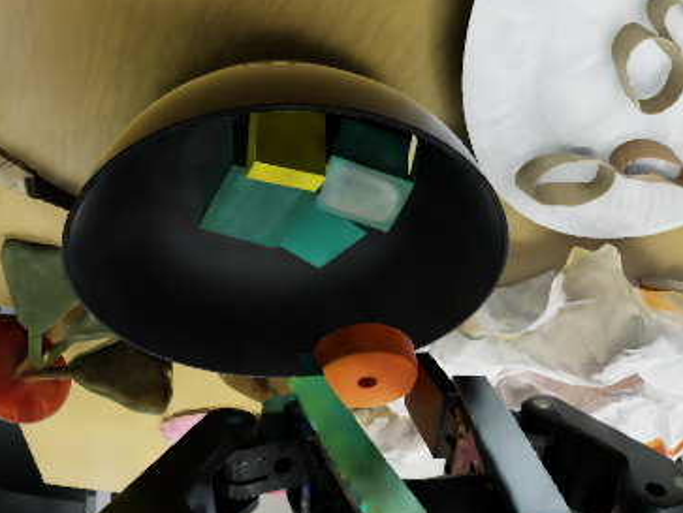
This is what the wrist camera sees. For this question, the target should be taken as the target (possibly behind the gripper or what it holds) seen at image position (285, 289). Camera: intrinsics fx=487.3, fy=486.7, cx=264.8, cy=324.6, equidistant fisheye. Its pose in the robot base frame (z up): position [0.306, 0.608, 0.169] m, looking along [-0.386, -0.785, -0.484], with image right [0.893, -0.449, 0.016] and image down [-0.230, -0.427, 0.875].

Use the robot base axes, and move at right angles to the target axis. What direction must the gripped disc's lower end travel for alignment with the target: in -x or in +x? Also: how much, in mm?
25.3 mm -x
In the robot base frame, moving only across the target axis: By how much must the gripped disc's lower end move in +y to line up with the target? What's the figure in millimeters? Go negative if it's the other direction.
6.6
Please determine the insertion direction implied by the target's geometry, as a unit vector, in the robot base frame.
[0.00, 0.00, -1.00]
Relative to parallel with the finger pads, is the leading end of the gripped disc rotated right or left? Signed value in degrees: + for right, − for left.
2
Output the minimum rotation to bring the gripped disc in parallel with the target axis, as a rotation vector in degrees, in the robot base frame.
[9, -2, 0]
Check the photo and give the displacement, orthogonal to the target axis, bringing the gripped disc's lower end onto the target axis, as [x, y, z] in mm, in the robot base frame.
[-25.3, 6.6, 0.0]
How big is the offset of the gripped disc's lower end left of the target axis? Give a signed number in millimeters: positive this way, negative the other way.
-26.1
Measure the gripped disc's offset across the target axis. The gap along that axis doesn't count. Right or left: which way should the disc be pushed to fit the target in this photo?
It should be pushed to the left.
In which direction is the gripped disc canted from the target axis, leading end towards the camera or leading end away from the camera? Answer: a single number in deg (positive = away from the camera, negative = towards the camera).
9
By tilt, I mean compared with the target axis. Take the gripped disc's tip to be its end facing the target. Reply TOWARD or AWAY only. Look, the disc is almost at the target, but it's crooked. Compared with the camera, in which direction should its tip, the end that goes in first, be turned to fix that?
TOWARD
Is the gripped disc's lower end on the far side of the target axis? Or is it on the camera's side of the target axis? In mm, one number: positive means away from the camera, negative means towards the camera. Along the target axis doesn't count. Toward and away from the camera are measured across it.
-1.8
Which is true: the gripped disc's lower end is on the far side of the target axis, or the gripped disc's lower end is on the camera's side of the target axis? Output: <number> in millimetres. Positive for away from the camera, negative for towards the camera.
-1.8
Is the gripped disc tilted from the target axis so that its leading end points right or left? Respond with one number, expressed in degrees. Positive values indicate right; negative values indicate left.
1
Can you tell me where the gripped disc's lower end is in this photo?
(363, 355)
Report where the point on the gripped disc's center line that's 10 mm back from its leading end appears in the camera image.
(365, 379)
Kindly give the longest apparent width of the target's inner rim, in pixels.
433
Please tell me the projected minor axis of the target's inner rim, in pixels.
265
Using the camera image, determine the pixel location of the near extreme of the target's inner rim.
(248, 111)
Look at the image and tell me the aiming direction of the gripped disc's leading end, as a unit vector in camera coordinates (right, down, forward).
[0.03, -0.79, 0.62]
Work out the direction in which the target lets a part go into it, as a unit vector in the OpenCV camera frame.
[-0.02, -0.87, 0.48]
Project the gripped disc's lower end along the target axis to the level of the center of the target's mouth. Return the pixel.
(353, 281)
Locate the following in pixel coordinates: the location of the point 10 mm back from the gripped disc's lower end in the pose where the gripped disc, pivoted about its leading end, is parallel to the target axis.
(366, 381)
